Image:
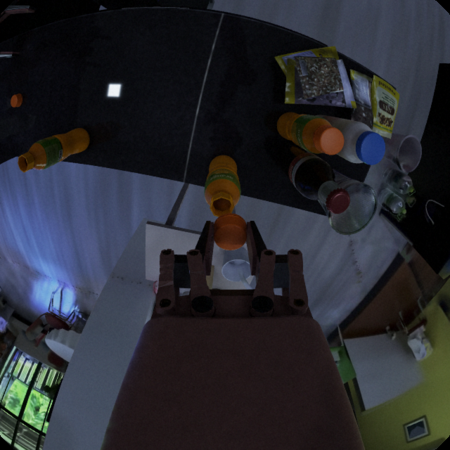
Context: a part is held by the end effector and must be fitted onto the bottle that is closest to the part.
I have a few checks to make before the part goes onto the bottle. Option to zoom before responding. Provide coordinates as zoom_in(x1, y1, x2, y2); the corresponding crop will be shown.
zoom_in(180, 170, 280, 270)
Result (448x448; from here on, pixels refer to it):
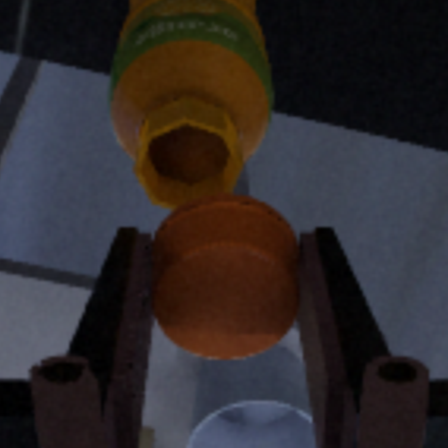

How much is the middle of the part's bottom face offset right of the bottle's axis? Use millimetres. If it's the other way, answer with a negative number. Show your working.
Leading end at x=224, y=256, bottle at x=188, y=168
Gap along the axis ≈ 34.7 mm
Pushed straight on, it lands at x=221, y=181
Its miss has a component of 33.6 px right
Scale that way ≈ 4.08 px/mm
Offset = 33.6 / 4.08 = 8.2 mm
So: +8.2

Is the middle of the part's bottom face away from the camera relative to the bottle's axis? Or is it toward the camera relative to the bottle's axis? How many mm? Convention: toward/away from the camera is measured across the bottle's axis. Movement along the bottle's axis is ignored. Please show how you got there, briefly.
Leading end at x=224, y=256, bottle at x=188, y=168
Gap along the axis ≈ 34.7 mm
Pushed straight on, it lands at x=221, y=181
Its miss has a component of 13.7 px away from the camera
Scale that way ≈ 3.62 px/mm
Offset = 13.7 / 3.62 = 3.8 mm
So: away, 3.8 mm

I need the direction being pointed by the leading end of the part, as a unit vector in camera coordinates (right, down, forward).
[0.00, -0.57, 0.82]

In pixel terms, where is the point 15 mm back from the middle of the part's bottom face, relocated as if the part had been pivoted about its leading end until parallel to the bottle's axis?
x=226, y=296
